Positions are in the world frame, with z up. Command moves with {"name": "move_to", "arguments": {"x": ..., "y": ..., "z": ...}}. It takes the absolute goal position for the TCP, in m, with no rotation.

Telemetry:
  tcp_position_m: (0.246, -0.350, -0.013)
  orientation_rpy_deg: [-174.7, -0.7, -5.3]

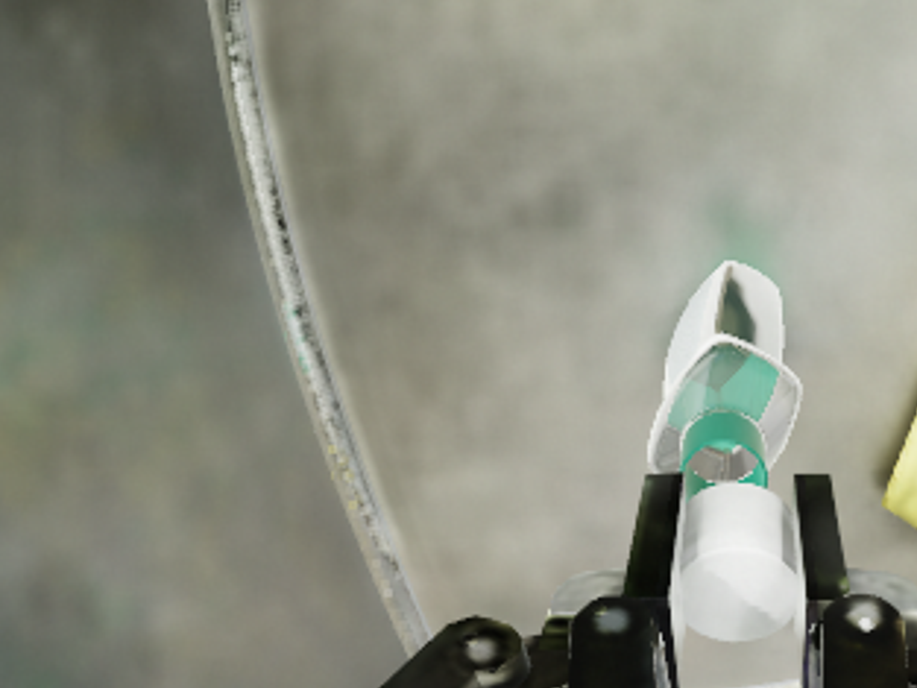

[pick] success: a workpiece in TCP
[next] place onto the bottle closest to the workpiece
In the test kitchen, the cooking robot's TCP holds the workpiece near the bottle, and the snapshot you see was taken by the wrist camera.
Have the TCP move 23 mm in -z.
{"name": "move_to", "arguments": {"x": 0.246, "y": -0.350, "z": -0.036}}
